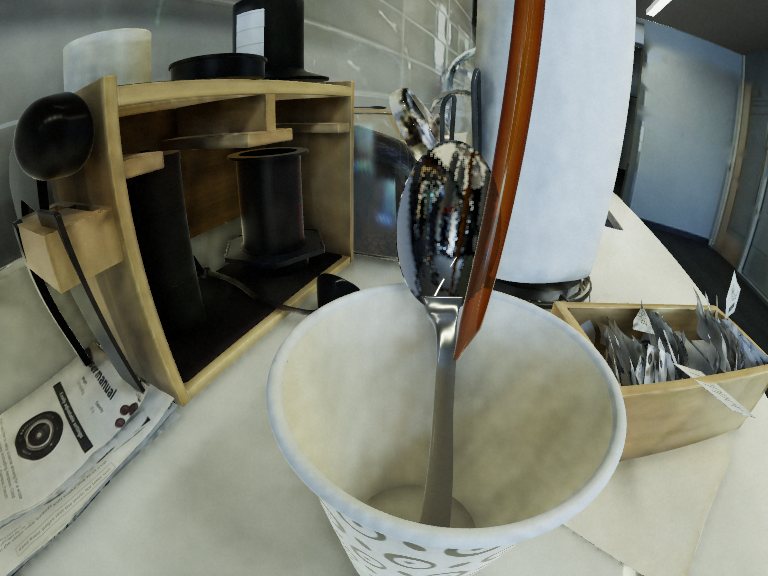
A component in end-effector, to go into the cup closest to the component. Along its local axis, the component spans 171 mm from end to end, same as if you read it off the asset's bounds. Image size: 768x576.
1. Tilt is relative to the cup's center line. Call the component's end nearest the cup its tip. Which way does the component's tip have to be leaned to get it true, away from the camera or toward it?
Toward
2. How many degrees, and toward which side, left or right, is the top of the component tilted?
3.4 degrees, right
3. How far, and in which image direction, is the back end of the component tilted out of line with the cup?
3.4° to the right
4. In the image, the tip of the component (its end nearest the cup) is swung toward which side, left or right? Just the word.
left
